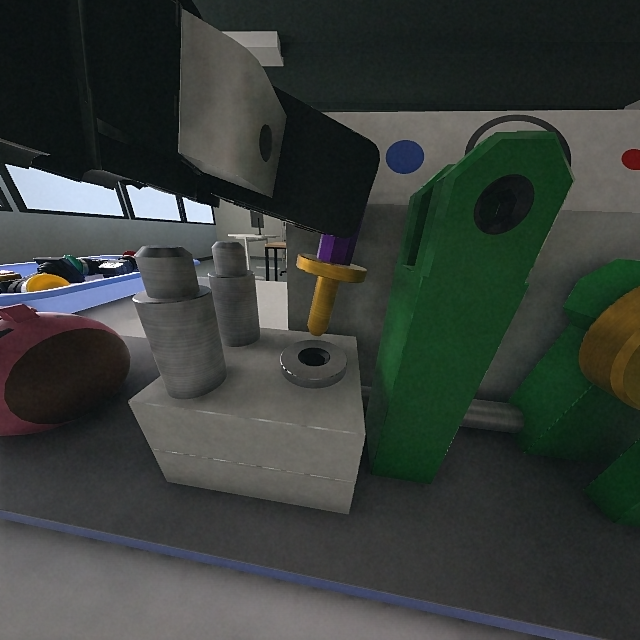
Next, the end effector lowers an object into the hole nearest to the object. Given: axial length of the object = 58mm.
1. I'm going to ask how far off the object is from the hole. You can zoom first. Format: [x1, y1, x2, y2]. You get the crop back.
[220, 230, 380, 390]
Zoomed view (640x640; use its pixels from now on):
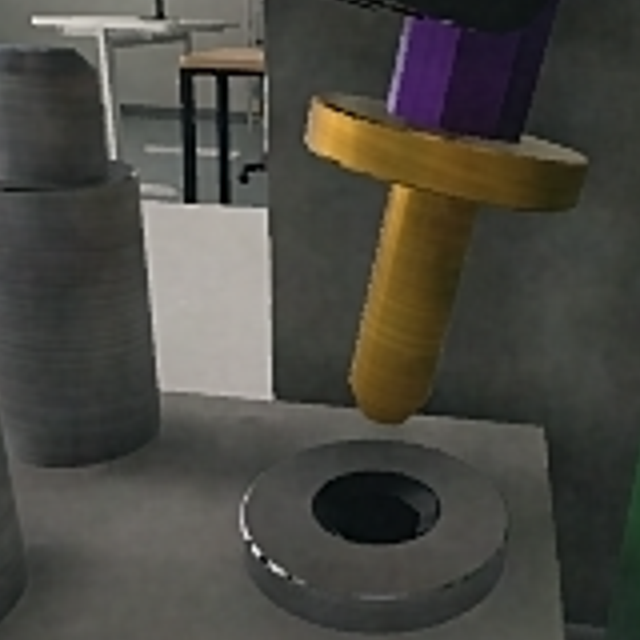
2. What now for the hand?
Tilt the object's tail end 10 degrees left, pivoting on its leading end. Shift the object 4 mm to the near side. Then guide it straight in.
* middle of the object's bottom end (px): (383, 413)
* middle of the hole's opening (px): (376, 505)
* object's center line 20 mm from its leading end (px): (430, 217)
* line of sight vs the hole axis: 55 degrees
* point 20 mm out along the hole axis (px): (383, 313)
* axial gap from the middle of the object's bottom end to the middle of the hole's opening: 8 mm
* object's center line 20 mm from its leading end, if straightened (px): (391, 213)
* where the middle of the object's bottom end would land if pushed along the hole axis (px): (380, 479)
